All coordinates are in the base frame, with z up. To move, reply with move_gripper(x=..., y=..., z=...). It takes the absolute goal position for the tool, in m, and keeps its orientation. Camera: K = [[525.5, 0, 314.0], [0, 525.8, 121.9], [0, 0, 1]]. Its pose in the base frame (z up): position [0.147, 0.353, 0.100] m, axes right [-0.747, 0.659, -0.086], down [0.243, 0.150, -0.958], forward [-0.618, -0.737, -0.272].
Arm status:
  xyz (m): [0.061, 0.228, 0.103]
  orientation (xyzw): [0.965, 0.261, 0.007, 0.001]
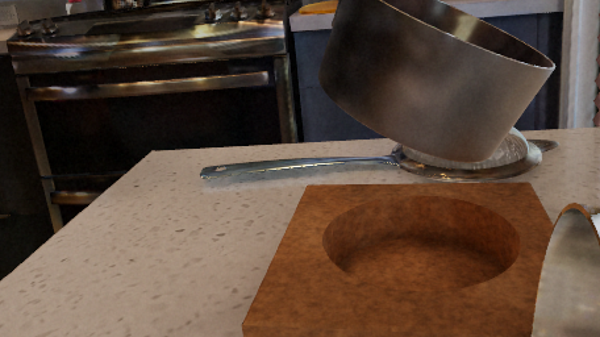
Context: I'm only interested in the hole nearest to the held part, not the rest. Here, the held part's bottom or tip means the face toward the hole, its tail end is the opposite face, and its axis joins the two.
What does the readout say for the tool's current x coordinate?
0.061
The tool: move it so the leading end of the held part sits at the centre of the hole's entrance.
move_gripper(x=0.057, y=0.228, z=0.064)
